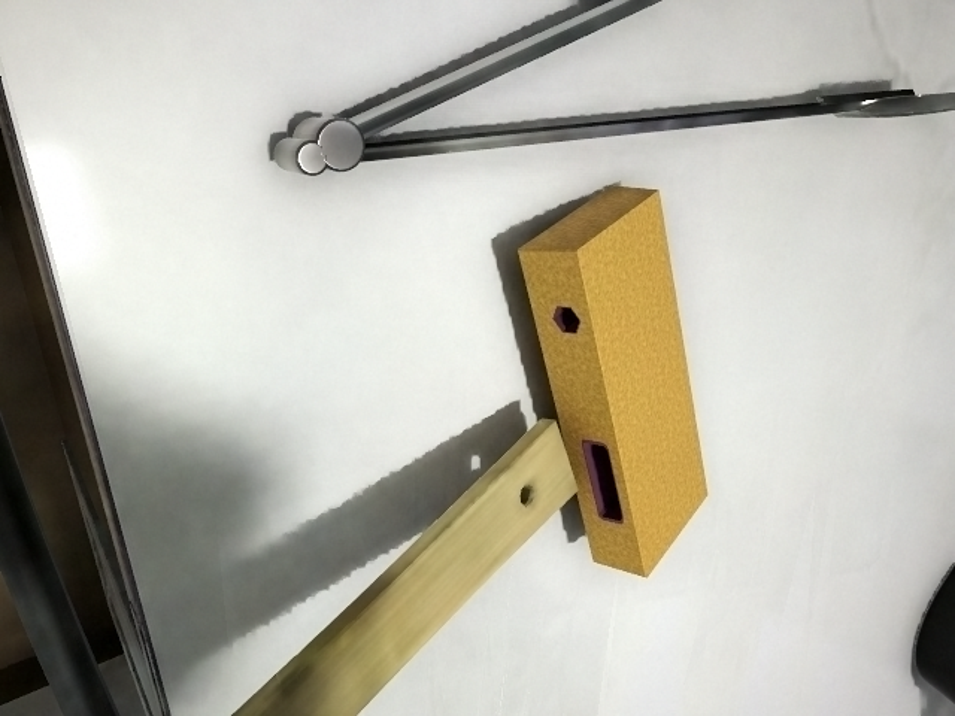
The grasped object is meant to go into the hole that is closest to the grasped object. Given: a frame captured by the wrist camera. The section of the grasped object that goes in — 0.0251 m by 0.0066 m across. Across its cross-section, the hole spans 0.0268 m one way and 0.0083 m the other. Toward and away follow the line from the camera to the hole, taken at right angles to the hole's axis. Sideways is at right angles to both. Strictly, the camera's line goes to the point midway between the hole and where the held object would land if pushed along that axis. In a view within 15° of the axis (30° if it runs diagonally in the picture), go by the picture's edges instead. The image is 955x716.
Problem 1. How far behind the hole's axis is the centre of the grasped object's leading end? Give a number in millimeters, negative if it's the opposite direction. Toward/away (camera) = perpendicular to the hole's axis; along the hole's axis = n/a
-2
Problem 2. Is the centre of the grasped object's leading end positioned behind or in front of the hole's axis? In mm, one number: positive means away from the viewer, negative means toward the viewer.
-2
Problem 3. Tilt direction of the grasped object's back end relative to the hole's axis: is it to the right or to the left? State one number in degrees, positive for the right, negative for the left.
0
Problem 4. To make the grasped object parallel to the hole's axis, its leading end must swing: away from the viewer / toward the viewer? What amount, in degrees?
away, 1 degree
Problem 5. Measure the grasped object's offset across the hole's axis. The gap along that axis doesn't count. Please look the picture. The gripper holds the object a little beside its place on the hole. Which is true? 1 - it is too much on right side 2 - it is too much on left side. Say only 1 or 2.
2
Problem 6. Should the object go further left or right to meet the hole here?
right
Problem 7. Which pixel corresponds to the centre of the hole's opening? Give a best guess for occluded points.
x=603, y=482
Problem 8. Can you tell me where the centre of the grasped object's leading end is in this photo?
x=561, y=453
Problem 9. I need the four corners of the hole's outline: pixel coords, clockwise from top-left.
x=582, y=442, x=607, y=446, x=623, y=522, x=599, y=515
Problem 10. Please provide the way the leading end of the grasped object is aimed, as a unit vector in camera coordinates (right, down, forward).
[0.62, -0.48, 0.62]
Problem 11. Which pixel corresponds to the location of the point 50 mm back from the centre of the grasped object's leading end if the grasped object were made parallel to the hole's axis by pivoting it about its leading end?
x=453, y=563
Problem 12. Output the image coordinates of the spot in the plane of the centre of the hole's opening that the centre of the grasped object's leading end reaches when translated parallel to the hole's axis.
x=570, y=444
